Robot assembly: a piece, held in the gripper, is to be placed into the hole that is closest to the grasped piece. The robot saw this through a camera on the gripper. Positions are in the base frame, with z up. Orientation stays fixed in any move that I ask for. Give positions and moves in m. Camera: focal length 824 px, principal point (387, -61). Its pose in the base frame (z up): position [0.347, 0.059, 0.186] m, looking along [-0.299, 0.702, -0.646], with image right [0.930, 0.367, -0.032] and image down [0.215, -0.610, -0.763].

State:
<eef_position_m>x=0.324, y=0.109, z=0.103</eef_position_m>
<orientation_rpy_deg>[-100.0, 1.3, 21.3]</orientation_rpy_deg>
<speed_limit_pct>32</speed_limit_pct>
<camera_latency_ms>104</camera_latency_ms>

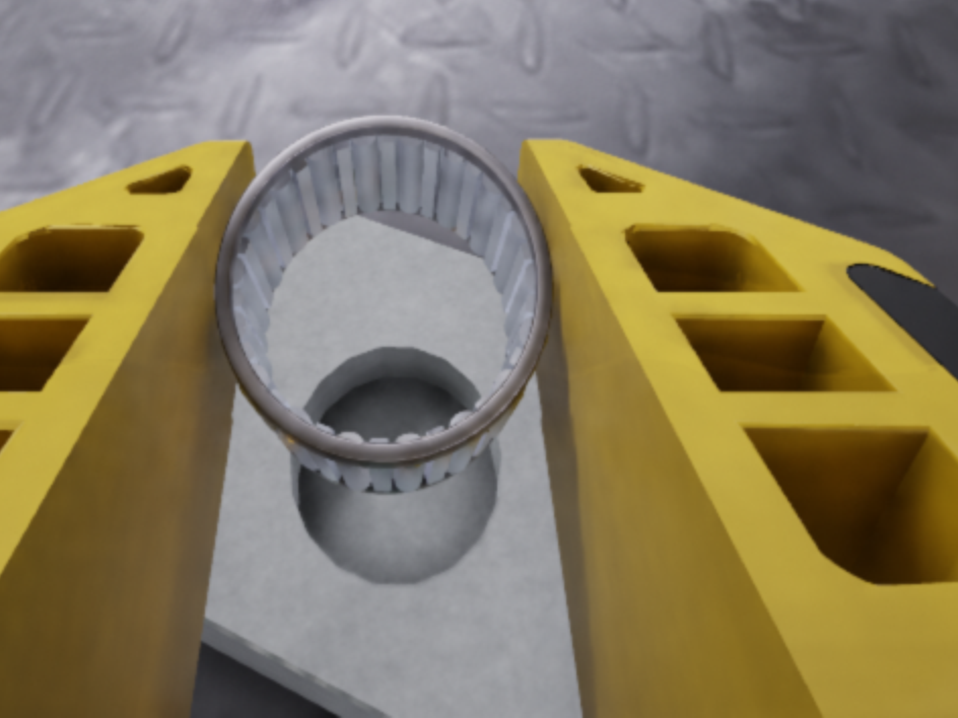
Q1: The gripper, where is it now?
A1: x=0.324, y=0.109, z=0.103
